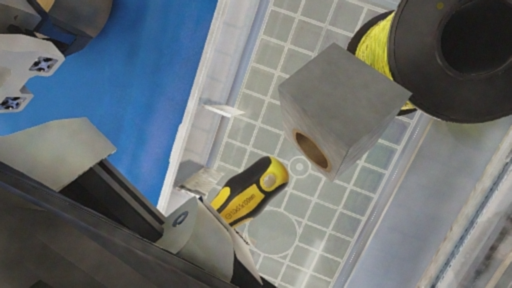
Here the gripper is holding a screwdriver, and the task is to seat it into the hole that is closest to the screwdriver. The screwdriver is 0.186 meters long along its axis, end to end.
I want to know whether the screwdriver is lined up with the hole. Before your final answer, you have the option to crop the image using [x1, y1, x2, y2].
[200, 80, 360, 240]
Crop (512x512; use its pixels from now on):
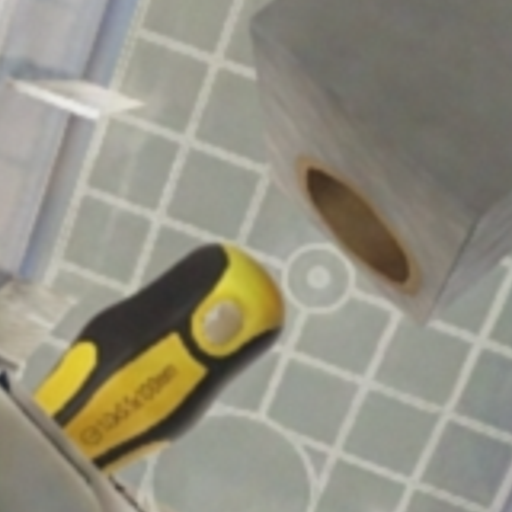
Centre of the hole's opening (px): (355, 226)
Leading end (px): (265, 271)
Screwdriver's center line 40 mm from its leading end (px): (105, 404)
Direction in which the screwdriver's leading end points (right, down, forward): [0.77, -0.62, 0.13]
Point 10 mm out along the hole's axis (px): (313, 261)
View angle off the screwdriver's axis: 81 degrees
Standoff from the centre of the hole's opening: 15.6 mm
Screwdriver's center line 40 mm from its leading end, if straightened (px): (106, 405)

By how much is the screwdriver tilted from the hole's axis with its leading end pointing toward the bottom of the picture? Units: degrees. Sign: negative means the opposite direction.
0

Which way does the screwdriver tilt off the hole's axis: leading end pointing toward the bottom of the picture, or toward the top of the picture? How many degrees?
0 degrees

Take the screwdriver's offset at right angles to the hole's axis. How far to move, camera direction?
13.4 mm toward the camera.

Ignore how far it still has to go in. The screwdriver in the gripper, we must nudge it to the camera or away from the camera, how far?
To the camera, 13.4 mm.

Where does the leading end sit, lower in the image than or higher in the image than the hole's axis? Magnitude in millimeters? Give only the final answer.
Higher, 4.4 mm

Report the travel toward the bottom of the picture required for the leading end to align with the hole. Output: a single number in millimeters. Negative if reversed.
4.4
